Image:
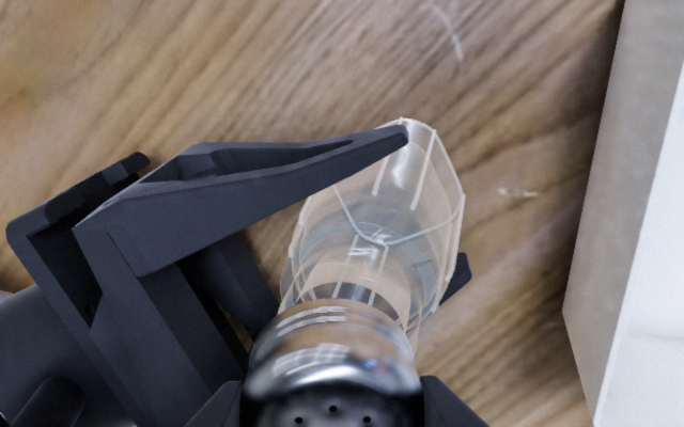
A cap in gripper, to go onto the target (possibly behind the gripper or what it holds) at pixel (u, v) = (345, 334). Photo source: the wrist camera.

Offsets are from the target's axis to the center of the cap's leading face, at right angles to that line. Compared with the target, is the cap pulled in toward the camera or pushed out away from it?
Pushed out
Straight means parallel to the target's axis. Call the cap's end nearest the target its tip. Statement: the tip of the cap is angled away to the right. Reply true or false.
false
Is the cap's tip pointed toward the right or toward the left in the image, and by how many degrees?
Toward the left, 12.4°
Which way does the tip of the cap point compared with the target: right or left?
Left
